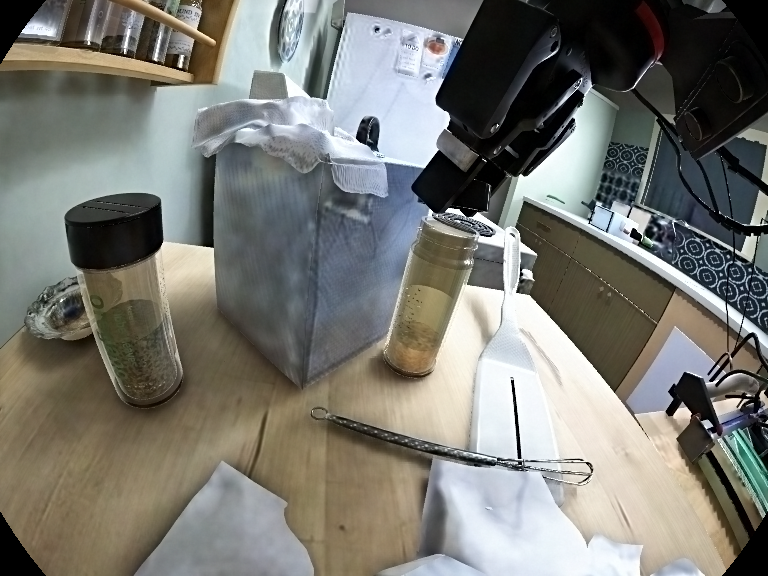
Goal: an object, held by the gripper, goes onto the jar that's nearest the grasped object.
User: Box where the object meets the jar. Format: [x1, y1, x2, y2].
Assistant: [400, 150, 530, 280]
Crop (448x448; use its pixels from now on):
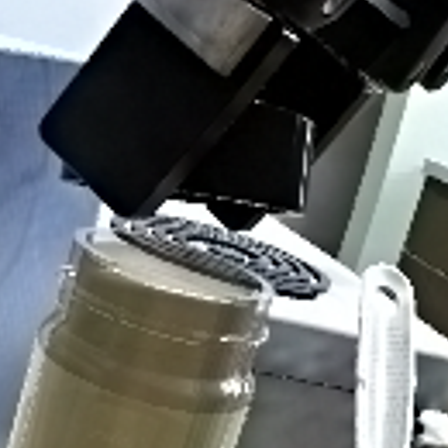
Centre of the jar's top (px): (175, 260)
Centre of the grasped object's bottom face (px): (182, 198)
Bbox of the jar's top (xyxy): [75, 226, 274, 299]
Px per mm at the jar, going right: 5.8

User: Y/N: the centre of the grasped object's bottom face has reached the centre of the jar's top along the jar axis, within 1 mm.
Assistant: No
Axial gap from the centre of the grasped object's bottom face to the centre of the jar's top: 11.6 mm
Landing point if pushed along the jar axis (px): (164, 262)
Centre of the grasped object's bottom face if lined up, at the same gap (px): (192, 197)

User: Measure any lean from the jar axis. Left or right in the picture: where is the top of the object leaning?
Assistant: Left

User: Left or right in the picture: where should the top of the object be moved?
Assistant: Right

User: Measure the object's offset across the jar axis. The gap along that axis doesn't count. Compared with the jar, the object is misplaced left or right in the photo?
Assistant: Left

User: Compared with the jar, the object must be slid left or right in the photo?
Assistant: Right

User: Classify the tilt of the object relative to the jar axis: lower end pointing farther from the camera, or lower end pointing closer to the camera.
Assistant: Closer

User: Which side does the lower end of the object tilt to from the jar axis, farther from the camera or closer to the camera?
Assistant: Closer

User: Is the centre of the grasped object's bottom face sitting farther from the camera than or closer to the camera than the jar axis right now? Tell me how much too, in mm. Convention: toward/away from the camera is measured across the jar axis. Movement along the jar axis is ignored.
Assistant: Can't tell exactly from this view: somewhere between 13.0 mm closer and 0.0 mm. I'd look again from closer, or from another side.
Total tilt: 13 degrees
